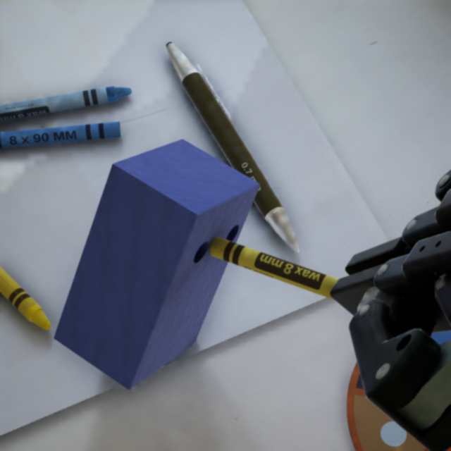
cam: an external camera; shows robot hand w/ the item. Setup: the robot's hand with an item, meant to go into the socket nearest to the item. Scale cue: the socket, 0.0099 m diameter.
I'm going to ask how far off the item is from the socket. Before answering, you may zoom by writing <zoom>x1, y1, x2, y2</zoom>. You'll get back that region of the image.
<zoom>160, 170, 290, 300</zoom>
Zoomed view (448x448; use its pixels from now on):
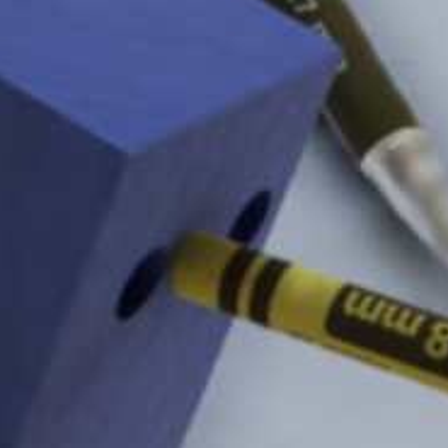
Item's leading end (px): (187, 262)
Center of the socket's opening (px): (141, 283)
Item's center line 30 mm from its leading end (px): (419, 345)
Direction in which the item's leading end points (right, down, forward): [-0.88, -0.30, 0.37]
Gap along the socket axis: 1.6 mm
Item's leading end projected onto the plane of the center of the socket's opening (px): (176, 255)

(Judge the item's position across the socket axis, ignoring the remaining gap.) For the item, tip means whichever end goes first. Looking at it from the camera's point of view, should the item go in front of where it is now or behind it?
front

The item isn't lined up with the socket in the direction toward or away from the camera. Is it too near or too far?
Too far

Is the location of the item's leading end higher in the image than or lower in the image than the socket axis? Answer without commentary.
Higher

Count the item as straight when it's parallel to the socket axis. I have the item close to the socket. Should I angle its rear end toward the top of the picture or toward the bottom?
Bottom

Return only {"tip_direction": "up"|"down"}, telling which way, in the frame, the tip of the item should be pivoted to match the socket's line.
{"tip_direction": "up"}

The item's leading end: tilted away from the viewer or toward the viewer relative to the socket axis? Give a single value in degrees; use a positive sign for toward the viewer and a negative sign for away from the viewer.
-4.6

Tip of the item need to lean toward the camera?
Yes
